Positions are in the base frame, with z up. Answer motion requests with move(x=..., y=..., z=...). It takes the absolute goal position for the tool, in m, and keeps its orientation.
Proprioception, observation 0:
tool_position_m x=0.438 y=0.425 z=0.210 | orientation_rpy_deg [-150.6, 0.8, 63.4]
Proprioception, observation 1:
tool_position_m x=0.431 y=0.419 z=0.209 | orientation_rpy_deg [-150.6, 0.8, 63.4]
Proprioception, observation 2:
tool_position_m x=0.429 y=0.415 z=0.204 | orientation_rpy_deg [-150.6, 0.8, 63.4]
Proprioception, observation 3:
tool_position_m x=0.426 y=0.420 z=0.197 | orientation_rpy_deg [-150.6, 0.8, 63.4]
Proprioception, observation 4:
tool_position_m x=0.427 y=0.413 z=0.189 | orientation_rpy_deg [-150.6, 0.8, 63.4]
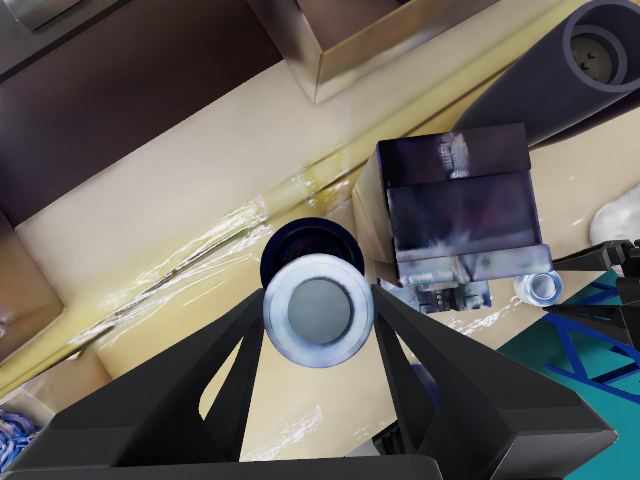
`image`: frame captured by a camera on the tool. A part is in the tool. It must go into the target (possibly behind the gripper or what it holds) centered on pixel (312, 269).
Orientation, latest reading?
[-150.6, 0.8, 63.4]
